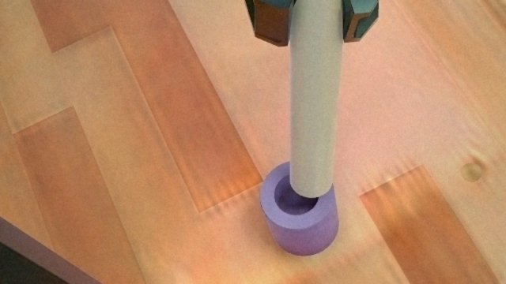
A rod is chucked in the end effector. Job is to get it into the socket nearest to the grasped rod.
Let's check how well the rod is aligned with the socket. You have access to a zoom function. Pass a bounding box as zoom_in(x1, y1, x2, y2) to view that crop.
zoom_in(200, 40, 410, 250)
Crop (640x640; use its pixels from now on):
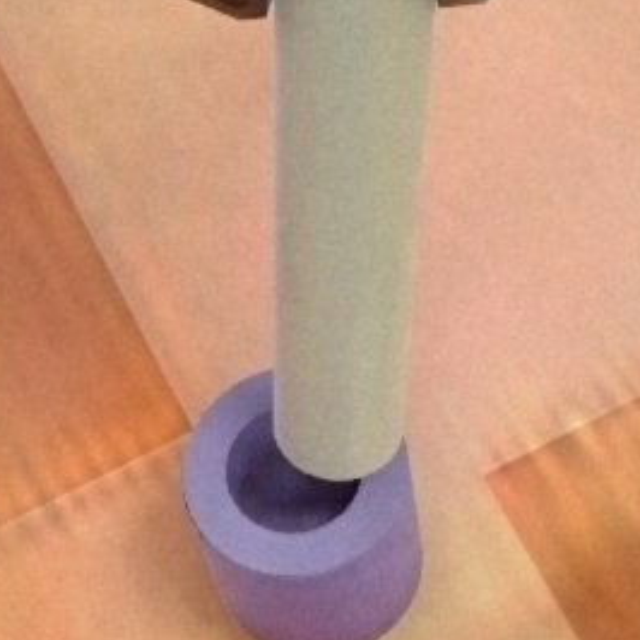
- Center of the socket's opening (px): [293, 468]
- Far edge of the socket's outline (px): [279, 407]
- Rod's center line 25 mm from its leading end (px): [343, 294]
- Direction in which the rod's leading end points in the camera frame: [0.04, 0.63, 0.78]
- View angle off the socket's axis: 23°
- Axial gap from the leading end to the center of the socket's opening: 0.43 cm
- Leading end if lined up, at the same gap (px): [290, 454]
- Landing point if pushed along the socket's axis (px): [341, 442]
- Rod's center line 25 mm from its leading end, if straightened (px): [318, 338]
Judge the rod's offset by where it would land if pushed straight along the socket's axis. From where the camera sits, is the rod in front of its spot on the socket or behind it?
behind
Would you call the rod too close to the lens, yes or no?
No
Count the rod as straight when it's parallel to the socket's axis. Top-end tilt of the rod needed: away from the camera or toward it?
The top end needs tilting 11° toward the camera.
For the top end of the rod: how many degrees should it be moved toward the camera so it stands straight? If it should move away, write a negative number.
+11°
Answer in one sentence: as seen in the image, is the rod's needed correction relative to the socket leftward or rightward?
Its needed correction is leftward.
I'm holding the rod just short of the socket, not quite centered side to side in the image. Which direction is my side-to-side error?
Rightward.
